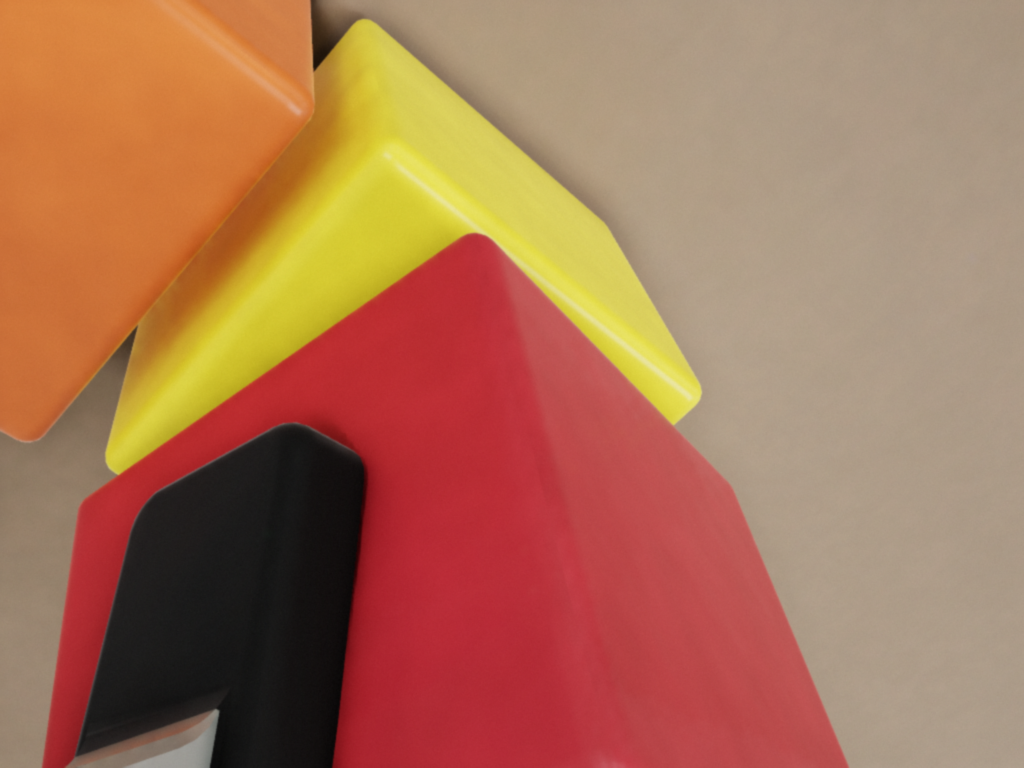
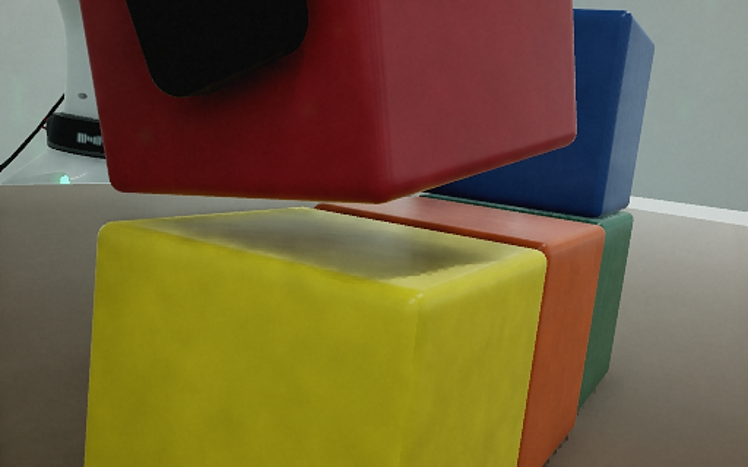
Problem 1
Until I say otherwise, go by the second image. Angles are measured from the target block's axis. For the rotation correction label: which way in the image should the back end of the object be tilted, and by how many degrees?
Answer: Right, 12°
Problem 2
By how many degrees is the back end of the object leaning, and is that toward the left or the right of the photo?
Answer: 12°, toward the left.
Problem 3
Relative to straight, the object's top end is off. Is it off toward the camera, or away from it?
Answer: toward
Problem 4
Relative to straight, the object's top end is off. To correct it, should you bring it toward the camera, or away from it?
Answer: away
